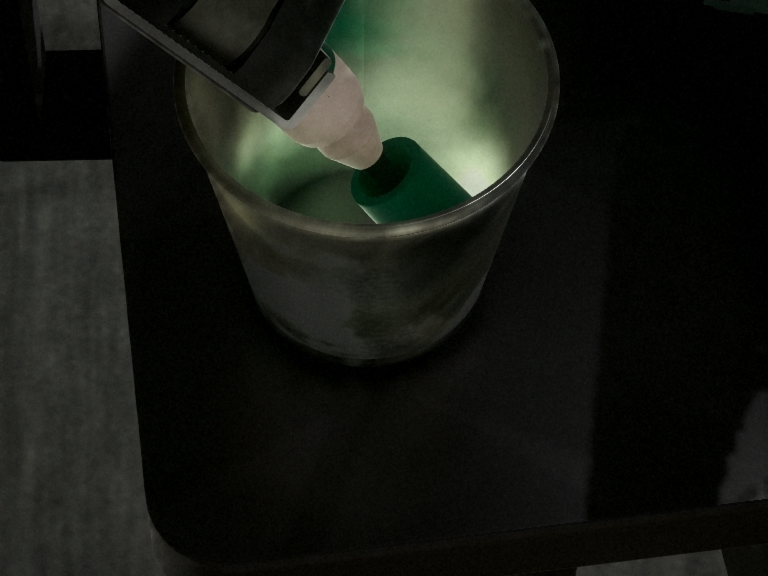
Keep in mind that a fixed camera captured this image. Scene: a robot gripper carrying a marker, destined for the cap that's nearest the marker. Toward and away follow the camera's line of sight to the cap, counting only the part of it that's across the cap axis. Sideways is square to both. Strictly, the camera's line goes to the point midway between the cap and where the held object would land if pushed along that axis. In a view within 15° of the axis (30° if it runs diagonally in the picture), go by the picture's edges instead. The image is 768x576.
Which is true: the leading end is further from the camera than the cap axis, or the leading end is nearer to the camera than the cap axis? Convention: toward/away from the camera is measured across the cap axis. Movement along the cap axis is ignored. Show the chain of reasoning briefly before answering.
Leading end at (385, 171), cap at (384, 170)
Gap along the axis ≈ 4.0 mm
Pushed straight in, it lands at (396, 183)
Its miss has a component of 17.4 px nearer to the camera
Scale that way ≈ 3.19 px/mm
Offset = 17.4 / 3.19 = 5.5 mm
Answer: Nearer
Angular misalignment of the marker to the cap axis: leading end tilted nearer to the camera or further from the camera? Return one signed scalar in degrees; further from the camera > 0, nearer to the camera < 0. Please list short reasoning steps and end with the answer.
Leading end at (385, 171)
20 mm back along its center line: (328, 110)
If it were straight, that would be at (325, 110)
The difference has a component of 2.2 px nearer to the camera
At about 3.16 px/mm, that's 2.2 / 3.16 = 0.7 mm
Its back end leans asin(0.7 / 20) = 2° that way, so its leading end points further from the camera
Answer: 2
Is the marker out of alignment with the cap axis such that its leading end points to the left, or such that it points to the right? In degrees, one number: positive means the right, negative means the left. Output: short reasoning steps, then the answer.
Leading end at (385, 171)
20 mm back along its center line: (328, 110)
If it were straight, that would be at (325, 110)
The difference has a component of 1.6 px to the right
At about 5.4 px/mm, that's 1.6 / 5.4 = 0.3 mm
Its back end leans asin(0.3 / 20) = 1° that way, so its leading end points to the left
Answer: -1
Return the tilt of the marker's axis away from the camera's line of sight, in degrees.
50
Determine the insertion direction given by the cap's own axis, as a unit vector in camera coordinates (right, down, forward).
[0.55, 0.54, 0.64]
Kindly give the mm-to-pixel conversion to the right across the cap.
5.2
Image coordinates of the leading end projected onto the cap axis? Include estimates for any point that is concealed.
(373, 159)
